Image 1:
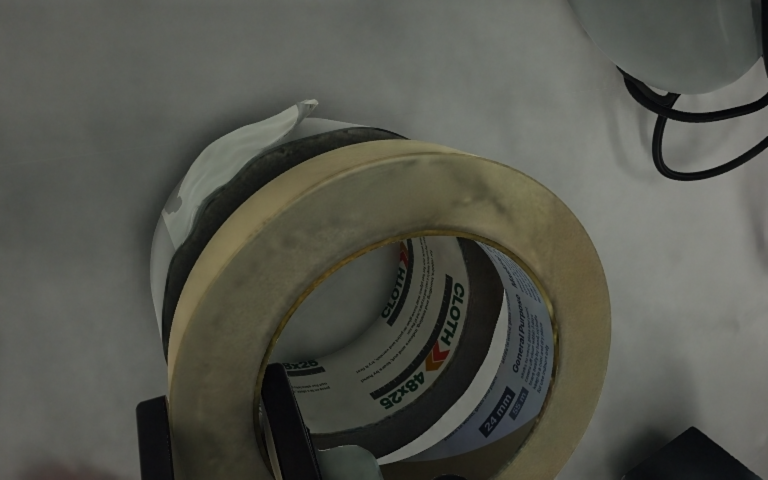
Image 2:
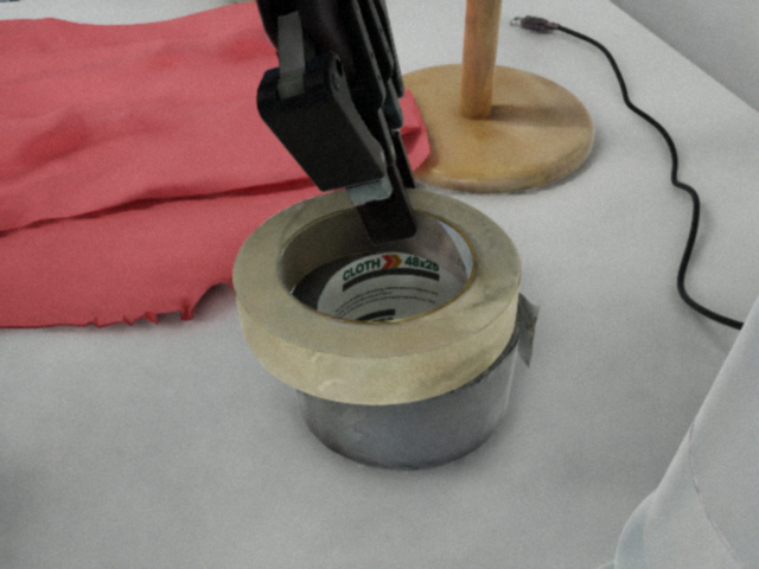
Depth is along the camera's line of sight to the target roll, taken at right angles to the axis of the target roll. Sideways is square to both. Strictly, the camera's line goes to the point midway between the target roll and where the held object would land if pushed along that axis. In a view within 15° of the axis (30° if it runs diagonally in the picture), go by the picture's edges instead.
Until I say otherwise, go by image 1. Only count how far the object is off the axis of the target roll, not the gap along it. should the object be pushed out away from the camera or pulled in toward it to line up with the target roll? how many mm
pulled in toward the camera, 12 mm
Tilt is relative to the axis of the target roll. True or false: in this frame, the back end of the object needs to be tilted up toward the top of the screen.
True
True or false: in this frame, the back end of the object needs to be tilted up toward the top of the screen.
True
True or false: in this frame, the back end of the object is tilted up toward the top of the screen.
False
